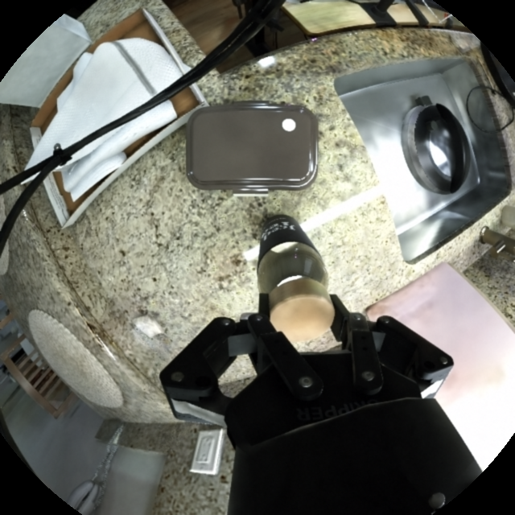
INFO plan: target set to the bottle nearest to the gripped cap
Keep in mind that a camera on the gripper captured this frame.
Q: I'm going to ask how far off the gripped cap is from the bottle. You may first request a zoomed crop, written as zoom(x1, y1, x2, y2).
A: zoom(240, 250, 340, 350)
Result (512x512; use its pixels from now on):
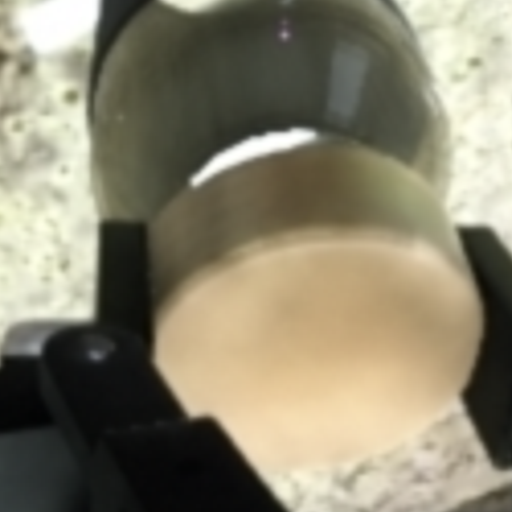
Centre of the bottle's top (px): (293, 250)
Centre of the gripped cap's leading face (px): (297, 269)
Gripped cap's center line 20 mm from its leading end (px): (313, 363)
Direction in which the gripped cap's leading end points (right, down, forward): [0.03, -0.49, 0.87]
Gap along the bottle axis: 4.9 mm
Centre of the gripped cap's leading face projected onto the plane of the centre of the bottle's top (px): (293, 253)
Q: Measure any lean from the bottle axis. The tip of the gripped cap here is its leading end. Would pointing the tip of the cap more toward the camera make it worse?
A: Yes
